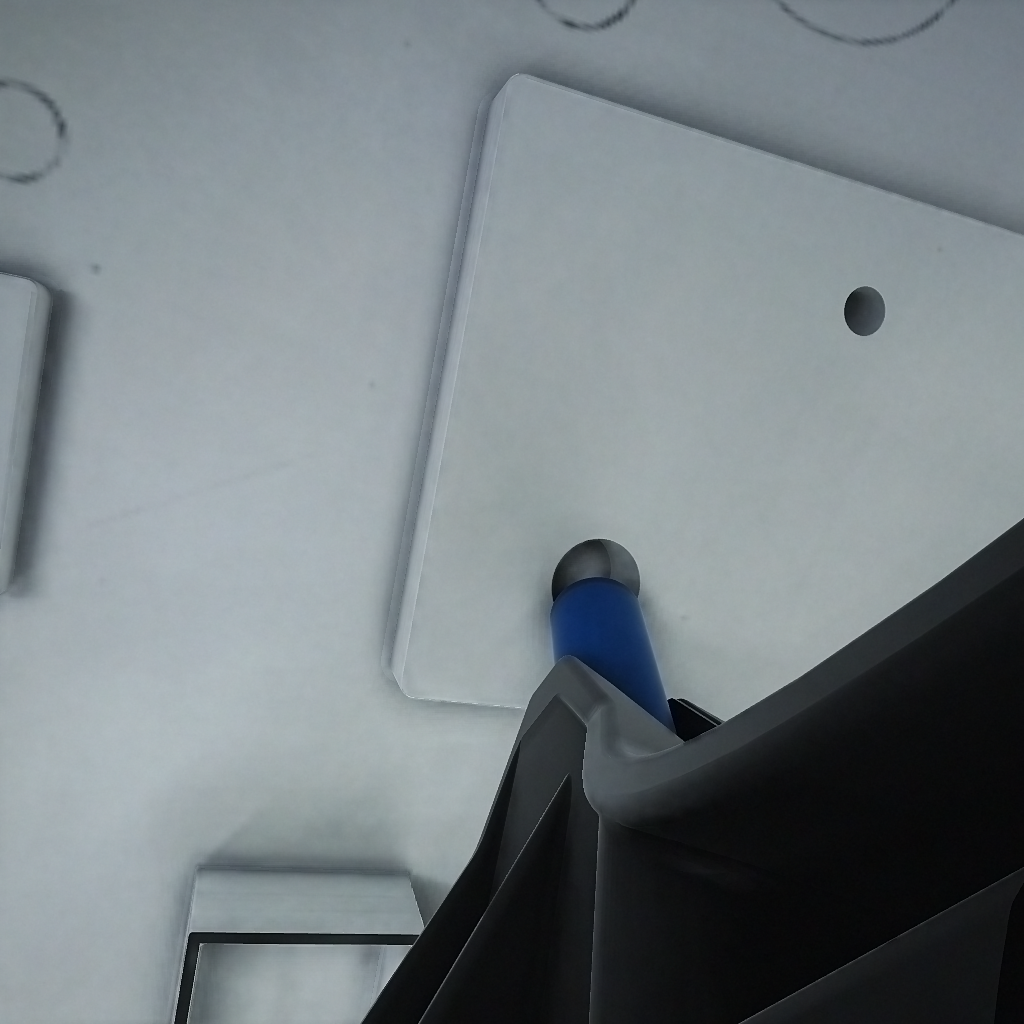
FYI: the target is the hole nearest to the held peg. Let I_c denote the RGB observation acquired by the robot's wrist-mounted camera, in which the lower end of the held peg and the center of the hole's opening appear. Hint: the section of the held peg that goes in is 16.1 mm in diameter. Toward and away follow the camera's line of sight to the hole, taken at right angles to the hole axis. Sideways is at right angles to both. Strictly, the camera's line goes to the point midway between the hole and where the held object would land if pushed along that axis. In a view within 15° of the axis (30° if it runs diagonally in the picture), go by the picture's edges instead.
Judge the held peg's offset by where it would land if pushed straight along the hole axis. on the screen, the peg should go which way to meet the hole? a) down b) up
b
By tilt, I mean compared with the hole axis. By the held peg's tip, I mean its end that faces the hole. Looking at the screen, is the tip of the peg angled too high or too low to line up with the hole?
Too high
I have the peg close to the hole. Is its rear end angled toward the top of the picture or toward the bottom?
Bottom
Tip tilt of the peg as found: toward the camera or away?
As found, the tip is tilted 4.7° away from the camera.
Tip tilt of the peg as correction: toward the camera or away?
As correction, the tip should be tilted 4.7° toward the camera.
